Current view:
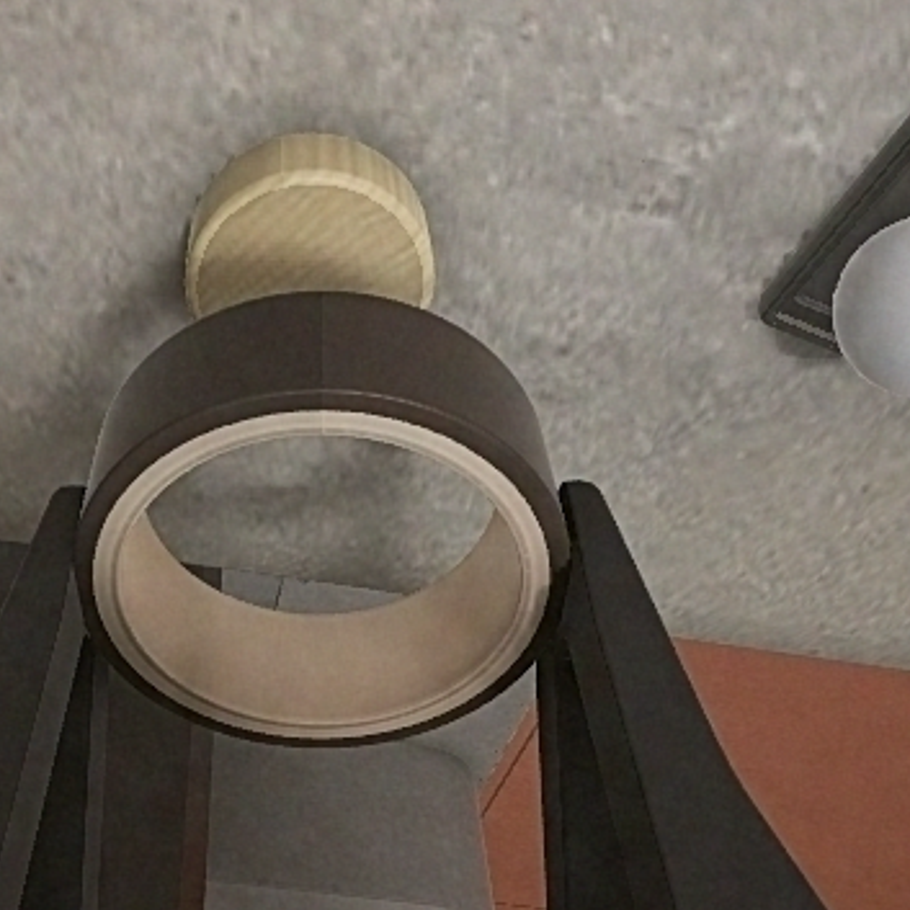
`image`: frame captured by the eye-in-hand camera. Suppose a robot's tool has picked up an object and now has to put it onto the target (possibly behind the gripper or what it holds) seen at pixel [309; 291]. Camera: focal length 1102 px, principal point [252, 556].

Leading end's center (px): [318, 488]
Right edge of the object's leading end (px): [544, 482]
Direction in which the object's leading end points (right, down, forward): [0.04, -0.68, 0.73]
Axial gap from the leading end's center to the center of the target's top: 33.6 mm
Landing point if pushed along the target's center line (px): [311, 321]

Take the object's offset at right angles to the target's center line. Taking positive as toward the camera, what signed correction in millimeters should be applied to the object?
+4.5 mm

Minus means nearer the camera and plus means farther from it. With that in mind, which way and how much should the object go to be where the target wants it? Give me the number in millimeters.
-4.5 mm

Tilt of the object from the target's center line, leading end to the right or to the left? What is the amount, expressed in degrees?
Right, 1 deg

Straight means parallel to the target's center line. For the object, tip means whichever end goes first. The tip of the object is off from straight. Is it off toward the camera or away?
away

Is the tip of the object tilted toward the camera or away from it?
away
